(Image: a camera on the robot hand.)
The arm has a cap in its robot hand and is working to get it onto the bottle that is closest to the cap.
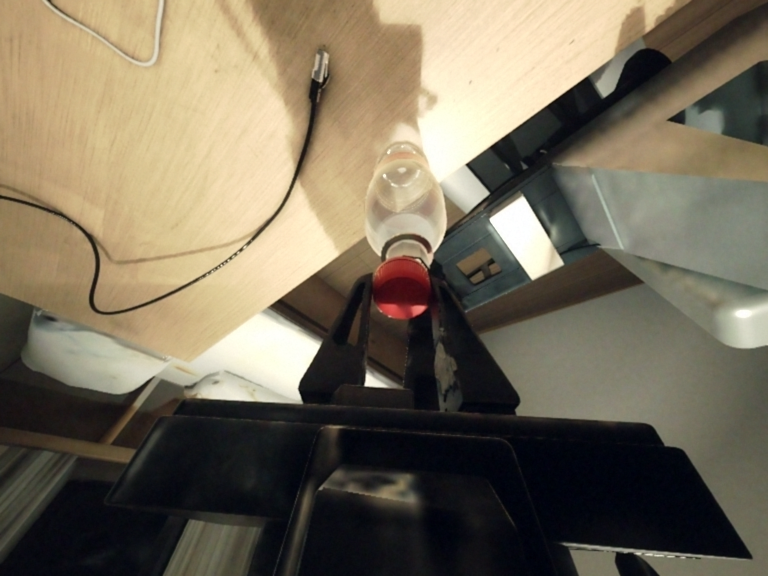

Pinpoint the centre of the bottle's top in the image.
(407, 272)

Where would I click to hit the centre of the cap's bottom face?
(401, 280)

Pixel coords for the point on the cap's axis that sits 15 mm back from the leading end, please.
(401, 296)

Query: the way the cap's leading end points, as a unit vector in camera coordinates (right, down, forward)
[0.05, -0.56, 0.83]

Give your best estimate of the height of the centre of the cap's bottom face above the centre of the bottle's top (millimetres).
6.6 mm

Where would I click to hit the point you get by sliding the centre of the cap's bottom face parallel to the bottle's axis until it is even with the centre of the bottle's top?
(401, 273)

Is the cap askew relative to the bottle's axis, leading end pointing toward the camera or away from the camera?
Away

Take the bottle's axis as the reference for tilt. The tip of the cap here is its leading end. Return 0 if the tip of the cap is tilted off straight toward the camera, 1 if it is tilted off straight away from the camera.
1
